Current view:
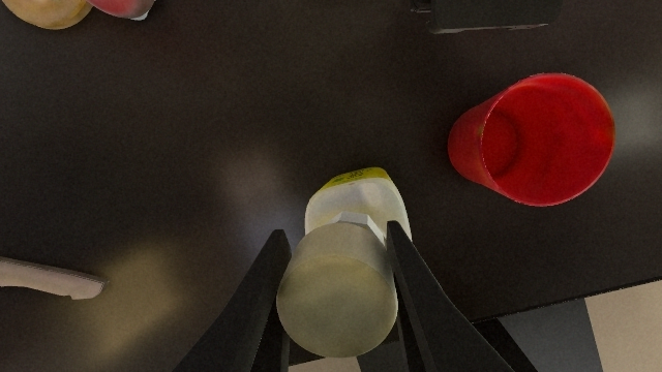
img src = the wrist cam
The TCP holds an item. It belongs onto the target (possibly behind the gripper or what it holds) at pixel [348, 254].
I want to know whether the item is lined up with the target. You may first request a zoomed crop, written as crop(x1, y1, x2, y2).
crop(240, 180, 420, 360)
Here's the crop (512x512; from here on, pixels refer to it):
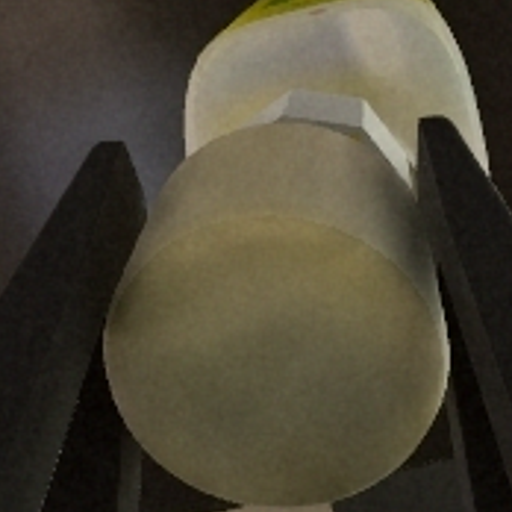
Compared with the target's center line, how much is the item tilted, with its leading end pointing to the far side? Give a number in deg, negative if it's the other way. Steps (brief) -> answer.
Leading end at (285, 255)
20 mm back along its center line: (274, 366)
If it were straight, that would be at (267, 341)
The difference has a component of 24.3 px to the far side
At about 9.71 px/mm, that's 24.3 / 9.71 = 2.5 mm
Its back end leans asin(2.5 / 20) = 7° that way, so its leading end points to the near side
Answer: -7
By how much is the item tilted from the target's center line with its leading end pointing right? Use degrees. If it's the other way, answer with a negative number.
-3
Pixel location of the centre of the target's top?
(308, 214)
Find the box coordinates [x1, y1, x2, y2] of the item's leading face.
[145, 122, 428, 377]
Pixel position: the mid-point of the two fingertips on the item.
(274, 157)
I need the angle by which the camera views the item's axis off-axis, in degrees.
31
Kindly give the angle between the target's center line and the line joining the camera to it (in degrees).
21
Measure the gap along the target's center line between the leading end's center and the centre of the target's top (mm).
15.7
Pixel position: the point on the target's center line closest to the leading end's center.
(300, 261)
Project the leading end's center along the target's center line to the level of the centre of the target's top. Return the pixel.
(295, 209)
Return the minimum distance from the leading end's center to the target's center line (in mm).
2.0
